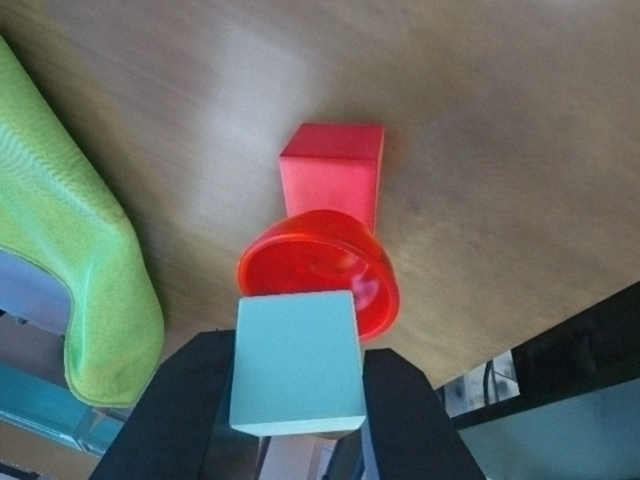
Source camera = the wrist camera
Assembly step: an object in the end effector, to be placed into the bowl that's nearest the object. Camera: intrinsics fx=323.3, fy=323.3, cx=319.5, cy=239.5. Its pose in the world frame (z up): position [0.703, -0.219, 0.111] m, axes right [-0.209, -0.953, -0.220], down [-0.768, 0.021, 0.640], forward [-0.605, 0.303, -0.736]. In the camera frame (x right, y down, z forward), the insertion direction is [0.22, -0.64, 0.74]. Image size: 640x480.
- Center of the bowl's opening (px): (314, 297)
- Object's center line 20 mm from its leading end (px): (303, 410)
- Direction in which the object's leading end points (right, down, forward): [-0.06, -0.82, 0.56]
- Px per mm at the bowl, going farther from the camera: 2.2
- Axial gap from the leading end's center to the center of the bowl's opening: 13.8 mm
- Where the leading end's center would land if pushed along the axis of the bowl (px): (314, 271)
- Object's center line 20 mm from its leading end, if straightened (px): (272, 400)
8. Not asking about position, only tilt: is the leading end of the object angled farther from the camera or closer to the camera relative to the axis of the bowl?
Closer
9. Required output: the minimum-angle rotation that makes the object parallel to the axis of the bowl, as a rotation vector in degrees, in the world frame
[-13, 18, 0]
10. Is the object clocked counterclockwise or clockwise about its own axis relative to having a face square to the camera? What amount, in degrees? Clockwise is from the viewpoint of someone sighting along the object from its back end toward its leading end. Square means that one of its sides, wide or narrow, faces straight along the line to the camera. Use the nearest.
Counterclockwise, 4.1 degrees
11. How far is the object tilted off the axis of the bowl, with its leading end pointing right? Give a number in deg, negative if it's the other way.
-18.6
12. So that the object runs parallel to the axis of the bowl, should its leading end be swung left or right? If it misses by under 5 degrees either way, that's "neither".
Right
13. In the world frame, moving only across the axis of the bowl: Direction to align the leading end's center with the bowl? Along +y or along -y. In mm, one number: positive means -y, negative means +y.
-2.4
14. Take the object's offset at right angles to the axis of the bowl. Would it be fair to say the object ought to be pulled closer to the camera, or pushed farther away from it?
pushed
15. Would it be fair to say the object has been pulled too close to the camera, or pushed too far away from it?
pulled
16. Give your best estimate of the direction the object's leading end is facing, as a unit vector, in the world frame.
[0.30, 0.21, -0.93]
